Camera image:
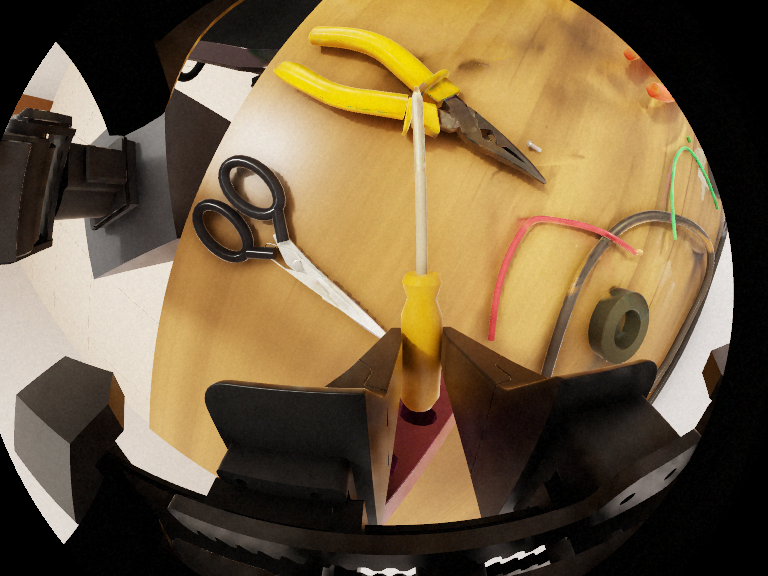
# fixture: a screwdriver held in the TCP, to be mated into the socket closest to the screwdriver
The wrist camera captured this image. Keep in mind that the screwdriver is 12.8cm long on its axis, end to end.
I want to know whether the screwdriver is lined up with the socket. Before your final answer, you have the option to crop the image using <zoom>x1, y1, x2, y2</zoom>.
<zoom>300, 270, 540, 510</zoom>
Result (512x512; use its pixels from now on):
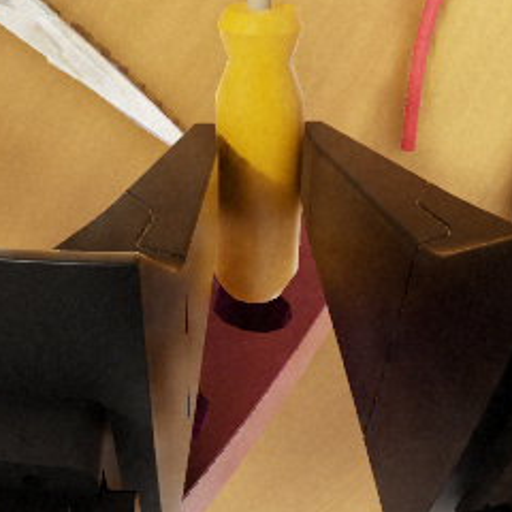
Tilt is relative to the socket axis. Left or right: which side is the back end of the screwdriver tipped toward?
Left
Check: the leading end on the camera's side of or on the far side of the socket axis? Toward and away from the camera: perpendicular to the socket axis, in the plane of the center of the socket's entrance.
Camera's side
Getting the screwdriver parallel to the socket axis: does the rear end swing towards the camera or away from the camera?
Away
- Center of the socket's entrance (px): (251, 306)
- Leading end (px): (254, 289)
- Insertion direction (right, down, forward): [-0.17, 0.96, 0.20]
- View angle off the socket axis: 55°
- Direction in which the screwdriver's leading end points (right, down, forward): [0.03, 0.97, 0.24]
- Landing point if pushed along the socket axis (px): (243, 326)
